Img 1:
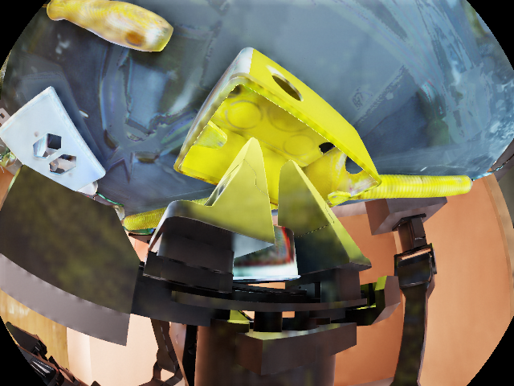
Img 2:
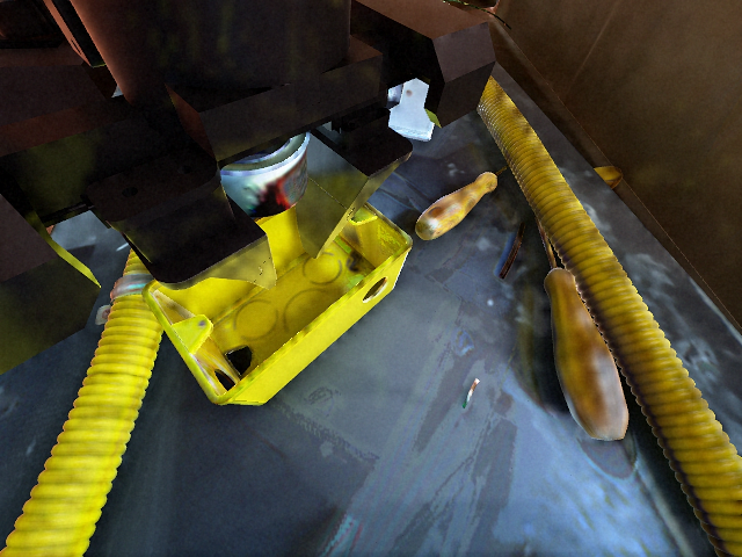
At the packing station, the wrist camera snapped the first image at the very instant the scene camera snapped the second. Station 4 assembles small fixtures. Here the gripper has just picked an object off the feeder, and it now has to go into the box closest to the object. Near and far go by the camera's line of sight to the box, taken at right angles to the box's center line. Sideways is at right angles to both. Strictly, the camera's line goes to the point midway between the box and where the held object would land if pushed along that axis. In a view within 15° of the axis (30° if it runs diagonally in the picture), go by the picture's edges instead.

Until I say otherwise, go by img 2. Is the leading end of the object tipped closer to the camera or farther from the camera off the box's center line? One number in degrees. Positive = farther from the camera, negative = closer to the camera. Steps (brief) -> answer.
Leading end at (261, 180)
10 mm back along its center line: (253, 160)
If it were straight, that would be at (253, 159)
The difference has a component of 1.0 px closer to the camera
At about 1.73 px/mm, that's 1.0 / 1.73 = 0.6 mm
Its tail end leans asin(0.6 / 10) = 3° that way, so its leading end points farther from the camera
Answer: 3
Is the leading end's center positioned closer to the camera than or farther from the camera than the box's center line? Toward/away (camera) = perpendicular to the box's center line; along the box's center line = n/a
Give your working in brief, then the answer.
Img 2: leading end at (261, 180), box at (287, 263)
Img 1: leading end at (256, 238), box at (289, 175)
Let g be the gap along the axis, d the offset away from img 2's camera, and s the offset to the right in img 2
s ≈ 2.1 mm
In img 2 it looks 35.0 mm out along the axis: 0.58 g + 0.81 d - 0.01 s = 35.0
In img 1 it looks 29.9 mm out along the axis: 0.83 g + 0.22 d - 0.51 s = 29.9
Solving: g = 31.9 mm, d = 20.4 mm
Answer: farther
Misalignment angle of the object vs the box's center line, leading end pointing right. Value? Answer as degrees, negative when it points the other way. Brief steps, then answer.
Leading end at (261, 180)
10 mm back along its center line: (253, 160)
If it were straight, that would be at (253, 159)
The difference has a component of 0.5 px left
At about 2.73 px/mm, that's 0.5 / 2.73 = 0.2 mm
Its tail end leans asin(0.2 / 10) = 1° that way, so its leading end points right
Answer: 1
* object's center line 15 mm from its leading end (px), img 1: (257, 266)
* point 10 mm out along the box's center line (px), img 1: (291, 191)
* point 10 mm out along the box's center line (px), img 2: (282, 250)
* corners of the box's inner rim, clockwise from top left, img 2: (145, 289), (329, 176), (411, 239), (220, 397)
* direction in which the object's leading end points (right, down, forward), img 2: [-0.04, 0.46, 0.89]
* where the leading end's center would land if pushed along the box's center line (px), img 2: (279, 230)
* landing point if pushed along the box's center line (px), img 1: (256, 184)
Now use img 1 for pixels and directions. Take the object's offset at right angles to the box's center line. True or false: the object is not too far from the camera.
False
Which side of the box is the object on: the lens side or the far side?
the far side
